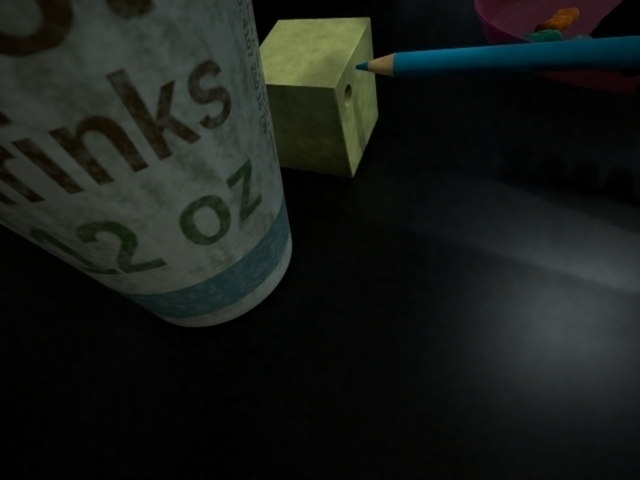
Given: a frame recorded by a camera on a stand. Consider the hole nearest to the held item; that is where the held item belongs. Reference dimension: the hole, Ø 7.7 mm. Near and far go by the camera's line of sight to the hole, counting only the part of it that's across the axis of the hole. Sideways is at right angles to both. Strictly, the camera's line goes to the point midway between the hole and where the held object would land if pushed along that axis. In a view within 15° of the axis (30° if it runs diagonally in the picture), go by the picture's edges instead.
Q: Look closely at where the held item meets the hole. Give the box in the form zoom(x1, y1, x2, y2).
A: zoom(330, 0, 450, 120)
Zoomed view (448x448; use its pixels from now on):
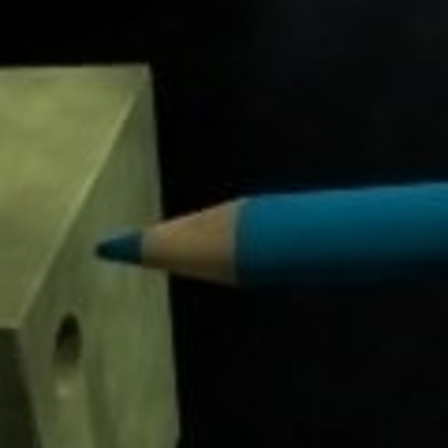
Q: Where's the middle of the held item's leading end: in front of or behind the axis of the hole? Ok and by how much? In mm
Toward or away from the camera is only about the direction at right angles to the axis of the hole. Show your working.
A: Leading end at [95, 251], hole at [67, 355]
Gap along the axis ≈ 2.5 mm
Pushed straight in, it lands at [69, 250]
Its miss has a component of 5.1 px toward the viewer
Scale that way ≈ 3.54 px/mm
Offset = 5.1 / 3.54 = 1.4 mm
Answer: 1.4 mm in front
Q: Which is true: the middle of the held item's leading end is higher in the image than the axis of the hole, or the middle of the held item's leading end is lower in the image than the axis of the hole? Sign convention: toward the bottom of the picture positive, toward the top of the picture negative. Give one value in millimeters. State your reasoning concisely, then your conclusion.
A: Leading end at [95, 251], hole at [67, 355]
Gap along the axis ≈ 2.5 mm
Pushed straight in, it lands at [69, 250]
Its miss has a component of 105.3 px toward the top of the picture
Scale that way ≈ 11.44 px/mm
Offset = 105.3 / 11.44 = 9.2 mm
Answer: -9.2
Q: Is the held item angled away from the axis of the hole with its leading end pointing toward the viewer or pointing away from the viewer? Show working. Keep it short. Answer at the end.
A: If it were straight, the held item would be seen about 71° from end-on
It's seen about 67° from end-on
Its tail end leans 71 - 67 = 4° toward the viewer, so its leading end points away from the viewer
Answer: Away
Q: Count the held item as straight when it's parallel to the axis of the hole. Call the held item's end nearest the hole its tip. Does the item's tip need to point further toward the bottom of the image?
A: No
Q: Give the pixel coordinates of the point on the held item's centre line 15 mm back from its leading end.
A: [250, 242]
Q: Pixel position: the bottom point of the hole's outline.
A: [64, 397]
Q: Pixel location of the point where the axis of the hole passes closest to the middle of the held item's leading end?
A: [91, 357]
